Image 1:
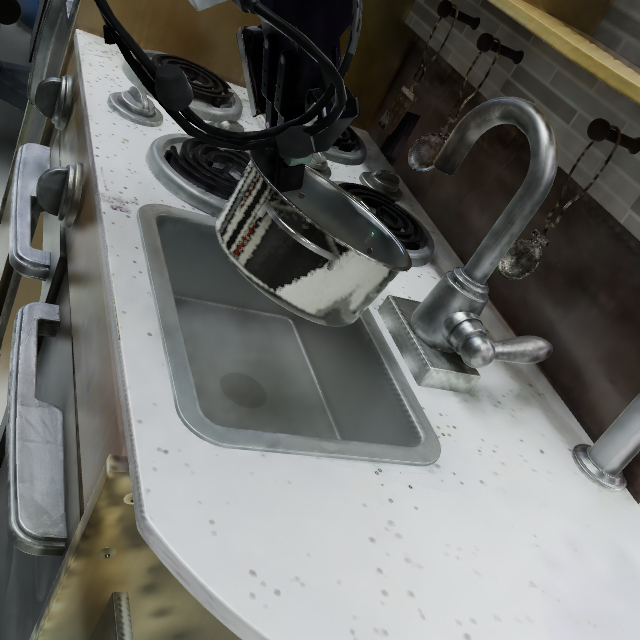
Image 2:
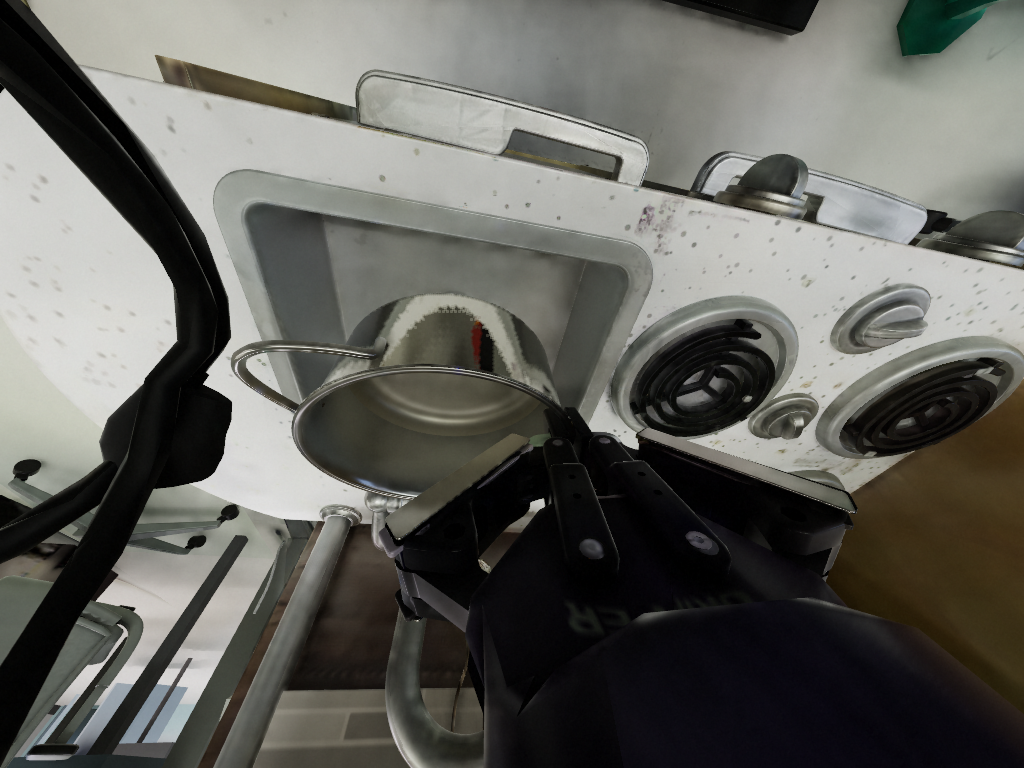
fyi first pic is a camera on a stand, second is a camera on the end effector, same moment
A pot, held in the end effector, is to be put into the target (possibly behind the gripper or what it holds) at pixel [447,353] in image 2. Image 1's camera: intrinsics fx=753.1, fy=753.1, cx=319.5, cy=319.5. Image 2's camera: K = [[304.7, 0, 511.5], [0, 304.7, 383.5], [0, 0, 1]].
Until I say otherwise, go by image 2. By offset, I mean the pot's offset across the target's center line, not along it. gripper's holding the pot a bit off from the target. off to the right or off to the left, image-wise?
to the right
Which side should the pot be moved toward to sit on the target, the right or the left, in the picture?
left
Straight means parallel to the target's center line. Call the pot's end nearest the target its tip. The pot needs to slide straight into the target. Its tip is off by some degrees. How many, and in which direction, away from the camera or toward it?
10.9 degrees, toward the camera.
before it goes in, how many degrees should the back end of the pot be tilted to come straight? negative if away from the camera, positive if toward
+10.9°
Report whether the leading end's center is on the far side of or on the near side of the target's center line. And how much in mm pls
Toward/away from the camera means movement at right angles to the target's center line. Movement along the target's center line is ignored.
Near side, 11.9 mm
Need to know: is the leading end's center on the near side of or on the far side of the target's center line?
Near side
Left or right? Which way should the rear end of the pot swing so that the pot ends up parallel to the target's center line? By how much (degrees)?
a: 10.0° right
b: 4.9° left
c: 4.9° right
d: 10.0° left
b
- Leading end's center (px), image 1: (282, 276)
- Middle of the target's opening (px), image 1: (280, 320)
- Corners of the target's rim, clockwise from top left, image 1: (153, 210), (329, 253), (430, 449), (204, 424)
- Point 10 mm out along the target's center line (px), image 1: (286, 309)
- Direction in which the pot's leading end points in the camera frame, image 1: [-0.57, 0.74, 0.34]
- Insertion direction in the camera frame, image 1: [-0.43, 0.76, 0.49]
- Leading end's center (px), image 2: (452, 366)
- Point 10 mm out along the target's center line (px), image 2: (445, 360)
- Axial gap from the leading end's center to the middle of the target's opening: 31.2 mm
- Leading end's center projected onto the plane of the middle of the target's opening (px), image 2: (458, 341)
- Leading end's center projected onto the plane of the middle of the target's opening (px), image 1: (264, 310)
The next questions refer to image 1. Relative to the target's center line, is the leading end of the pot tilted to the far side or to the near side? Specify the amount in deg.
Near side, 8.7°
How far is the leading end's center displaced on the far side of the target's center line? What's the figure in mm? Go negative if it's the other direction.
0.9
